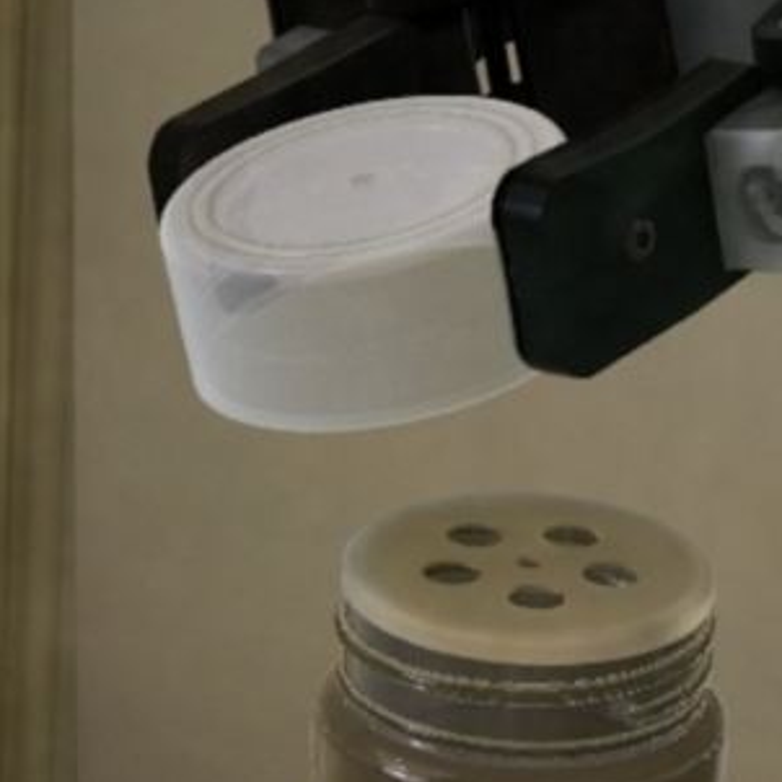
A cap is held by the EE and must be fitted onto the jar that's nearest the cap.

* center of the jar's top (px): (528, 561)
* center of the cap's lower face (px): (397, 335)
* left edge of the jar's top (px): (340, 553)
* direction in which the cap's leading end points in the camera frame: [0.18, 0.88, 0.45]
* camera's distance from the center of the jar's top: 65.3 cm
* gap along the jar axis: 22 mm
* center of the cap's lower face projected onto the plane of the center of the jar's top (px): (390, 528)
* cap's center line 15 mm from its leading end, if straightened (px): (402, 202)
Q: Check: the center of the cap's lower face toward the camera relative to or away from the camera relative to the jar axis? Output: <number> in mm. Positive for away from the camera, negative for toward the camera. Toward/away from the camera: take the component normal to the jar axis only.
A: 7
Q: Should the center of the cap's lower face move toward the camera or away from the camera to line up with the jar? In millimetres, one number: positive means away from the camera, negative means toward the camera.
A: -7
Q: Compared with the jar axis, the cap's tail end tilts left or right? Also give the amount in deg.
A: left, 14 degrees
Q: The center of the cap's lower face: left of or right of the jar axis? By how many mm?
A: left, 15 mm
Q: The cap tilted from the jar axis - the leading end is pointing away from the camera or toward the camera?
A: away
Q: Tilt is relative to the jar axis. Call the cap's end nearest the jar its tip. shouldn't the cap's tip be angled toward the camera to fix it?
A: yes
